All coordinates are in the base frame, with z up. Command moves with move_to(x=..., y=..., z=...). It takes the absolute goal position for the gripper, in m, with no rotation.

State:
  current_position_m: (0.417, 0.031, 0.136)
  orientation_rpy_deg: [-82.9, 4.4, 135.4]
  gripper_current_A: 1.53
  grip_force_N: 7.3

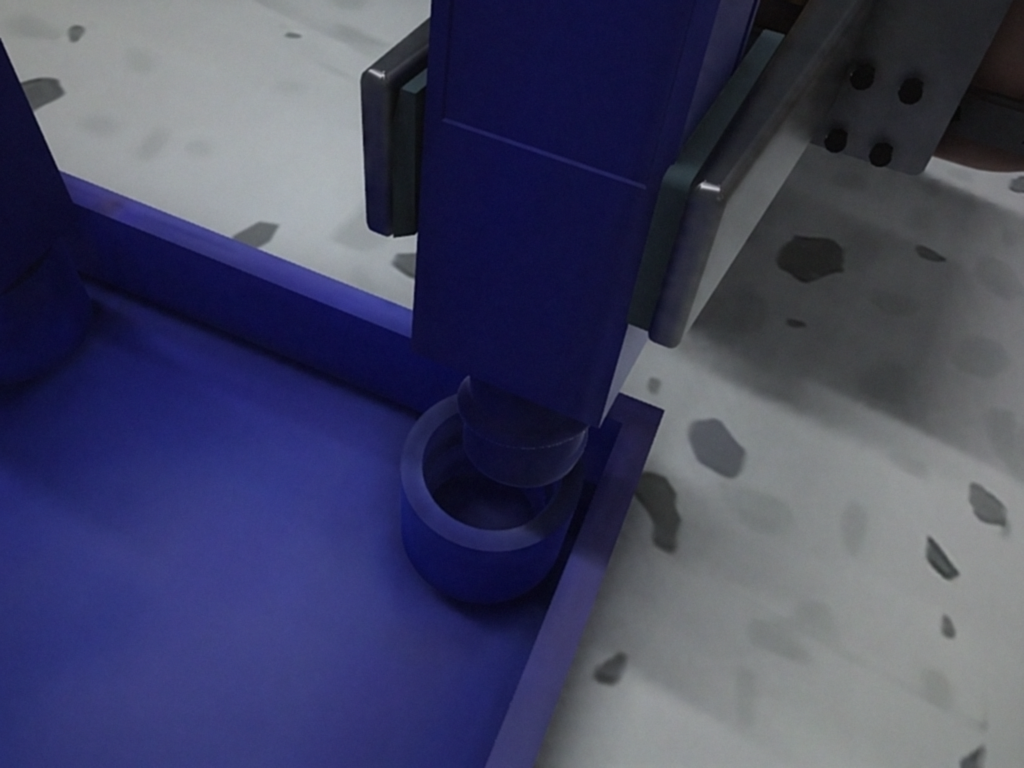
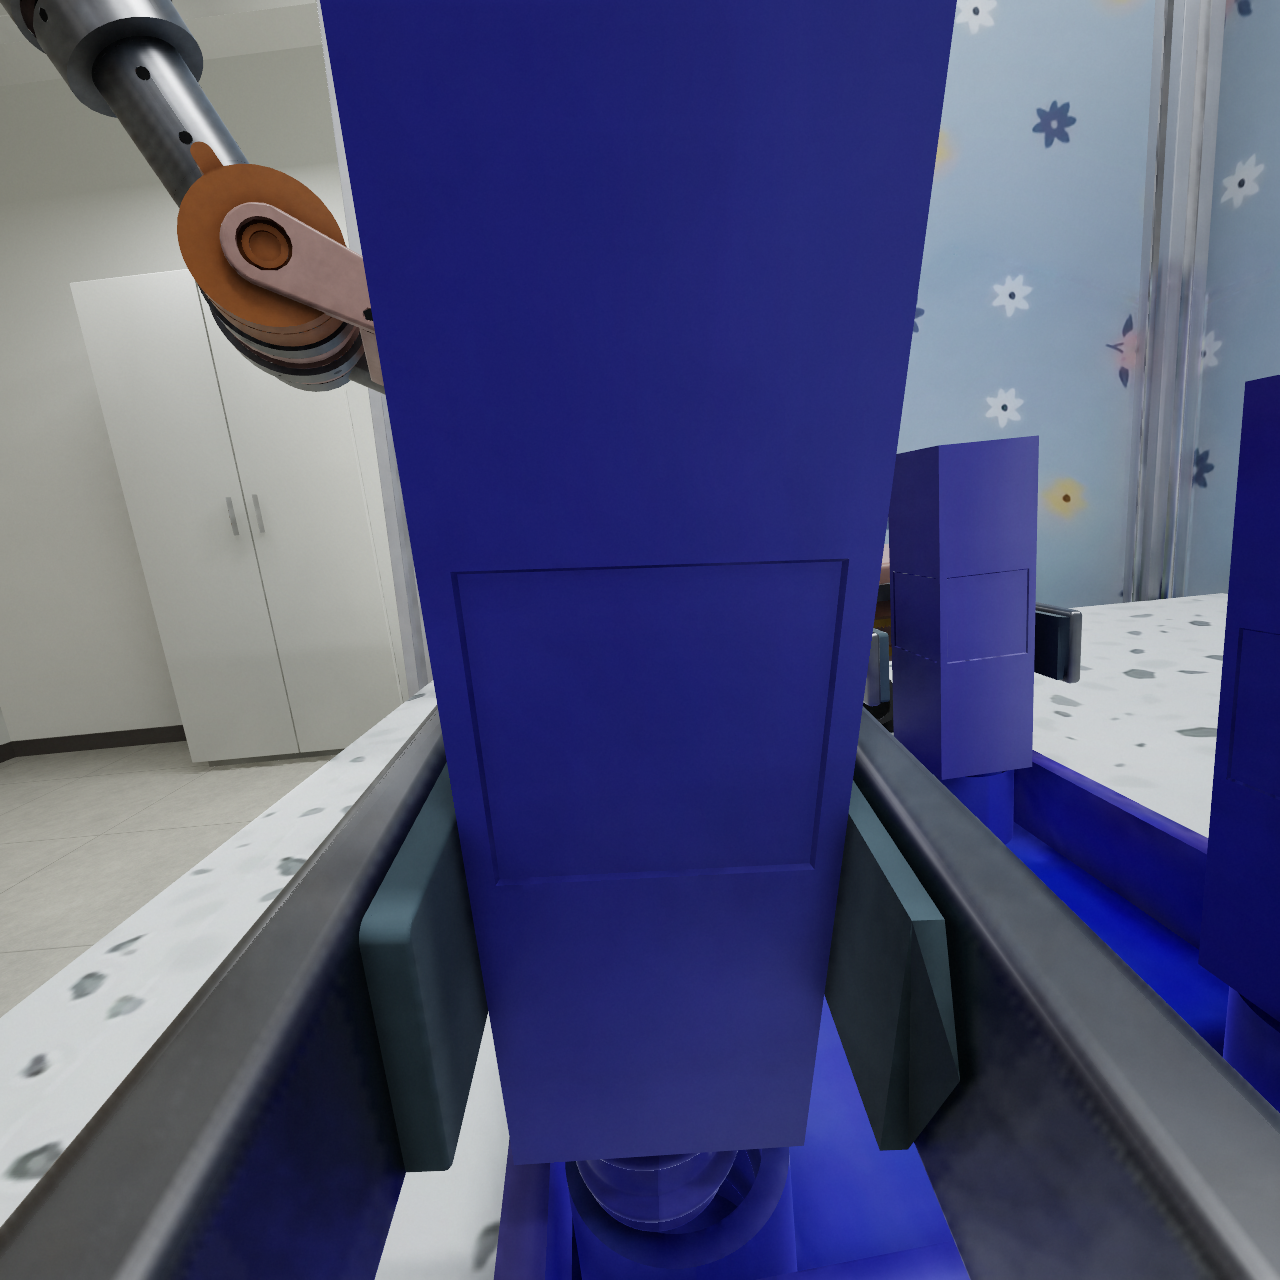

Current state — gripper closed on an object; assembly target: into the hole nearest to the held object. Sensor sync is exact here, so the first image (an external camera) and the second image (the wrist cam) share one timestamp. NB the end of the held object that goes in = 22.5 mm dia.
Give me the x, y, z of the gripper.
(0.417, 0.031, 0.136)

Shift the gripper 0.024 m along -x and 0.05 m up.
move_to(x=0.393, y=0.031, z=0.186)
